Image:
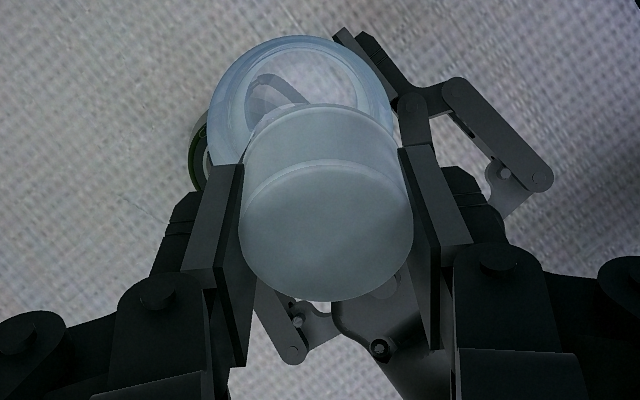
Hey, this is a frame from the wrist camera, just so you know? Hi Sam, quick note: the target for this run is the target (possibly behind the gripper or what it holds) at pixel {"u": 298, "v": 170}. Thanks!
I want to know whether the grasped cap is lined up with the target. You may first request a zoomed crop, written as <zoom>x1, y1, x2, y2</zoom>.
<zoom>180, 20, 450, 290</zoom>
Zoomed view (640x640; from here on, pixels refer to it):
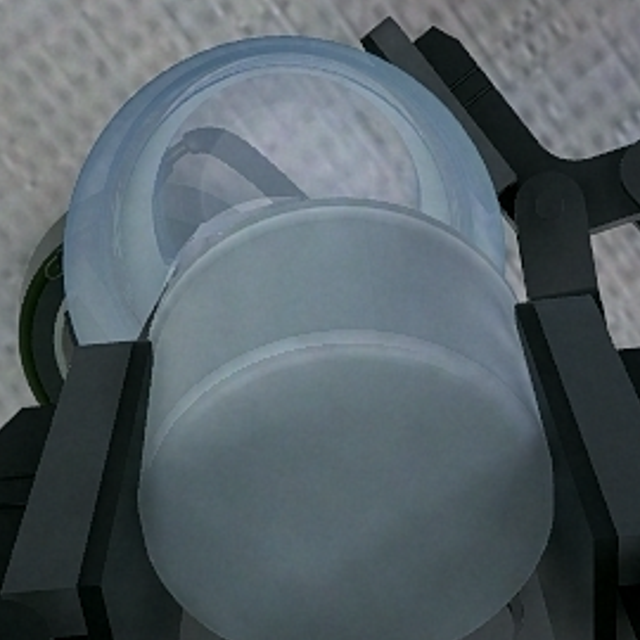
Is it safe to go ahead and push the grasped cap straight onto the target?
Not yet. Tilt the grasped cap's rear end 19.8° toward the top of the picture, pivoting on its leading end. Move the grasped cap 5.1 mm to the left. Then guide it straight on.
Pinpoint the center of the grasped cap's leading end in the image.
[338, 372]
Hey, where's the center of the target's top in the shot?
[281, 356]
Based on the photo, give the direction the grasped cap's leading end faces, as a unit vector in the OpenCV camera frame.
[-0.03, -0.56, 0.83]
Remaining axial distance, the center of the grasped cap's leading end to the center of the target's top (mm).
Hard to tell when looking along the axis: probably 5 to 19 mm. A side view would help.
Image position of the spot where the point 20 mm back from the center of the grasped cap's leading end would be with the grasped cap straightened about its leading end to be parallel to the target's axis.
[346, 427]
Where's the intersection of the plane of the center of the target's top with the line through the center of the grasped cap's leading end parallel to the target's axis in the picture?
[336, 356]
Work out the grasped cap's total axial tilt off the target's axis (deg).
19.9°
